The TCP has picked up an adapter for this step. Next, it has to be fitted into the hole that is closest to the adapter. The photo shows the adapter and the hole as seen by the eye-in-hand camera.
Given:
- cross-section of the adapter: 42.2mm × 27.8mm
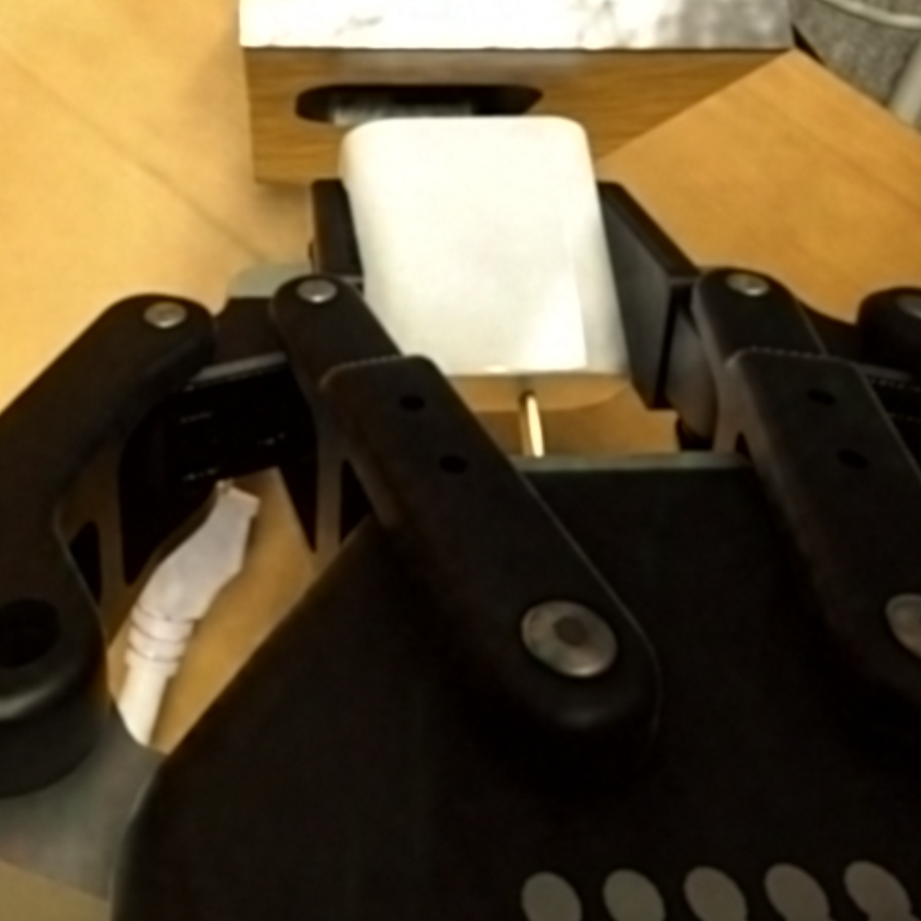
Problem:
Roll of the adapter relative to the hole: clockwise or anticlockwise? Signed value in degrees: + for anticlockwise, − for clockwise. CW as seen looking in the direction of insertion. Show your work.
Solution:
Across its leading end, its midline runs from (339,155) to (575,151)
Matched to the hole, that would run from (339,153) to (574,153)
So it's rolled about 2° anticlockwise
Answer: 2
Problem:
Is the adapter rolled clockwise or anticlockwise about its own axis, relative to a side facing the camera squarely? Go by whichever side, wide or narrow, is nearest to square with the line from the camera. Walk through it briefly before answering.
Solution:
Across its leading end, its midline runs from (339,155) to (575,151)
Square to the camera, that would run from (340,164) to (579,141)
So it's rolled about 11° clockwise
Answer: clockwise
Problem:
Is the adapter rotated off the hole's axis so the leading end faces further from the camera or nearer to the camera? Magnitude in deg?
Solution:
further, 14°
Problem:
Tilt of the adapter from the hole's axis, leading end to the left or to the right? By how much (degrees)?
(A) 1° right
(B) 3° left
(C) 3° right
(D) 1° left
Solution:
B
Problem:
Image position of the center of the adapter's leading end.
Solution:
(457,153)
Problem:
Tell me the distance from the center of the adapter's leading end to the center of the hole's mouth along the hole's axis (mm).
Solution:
9.1 mm
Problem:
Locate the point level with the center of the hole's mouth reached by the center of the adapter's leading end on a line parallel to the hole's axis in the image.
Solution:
(455,103)
